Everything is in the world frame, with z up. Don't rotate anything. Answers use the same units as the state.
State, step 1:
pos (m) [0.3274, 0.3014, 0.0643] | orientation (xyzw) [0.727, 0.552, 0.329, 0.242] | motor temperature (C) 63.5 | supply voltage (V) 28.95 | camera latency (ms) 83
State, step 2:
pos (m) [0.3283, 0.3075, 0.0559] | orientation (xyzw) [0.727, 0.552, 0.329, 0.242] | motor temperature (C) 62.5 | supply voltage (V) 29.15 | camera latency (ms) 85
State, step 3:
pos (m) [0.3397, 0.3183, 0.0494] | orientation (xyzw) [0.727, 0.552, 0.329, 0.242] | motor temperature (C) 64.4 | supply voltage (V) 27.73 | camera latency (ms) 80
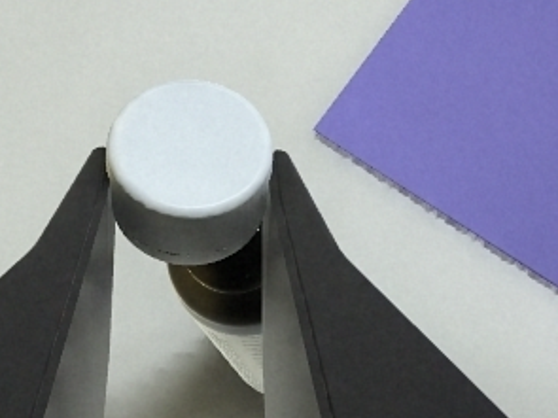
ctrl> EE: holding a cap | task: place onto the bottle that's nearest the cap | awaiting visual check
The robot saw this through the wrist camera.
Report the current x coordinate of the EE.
0.3397 m
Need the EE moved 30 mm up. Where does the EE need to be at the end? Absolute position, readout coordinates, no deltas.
[0.3397, 0.3183, 0.0794]
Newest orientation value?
[0.727, 0.552, 0.329, 0.242]
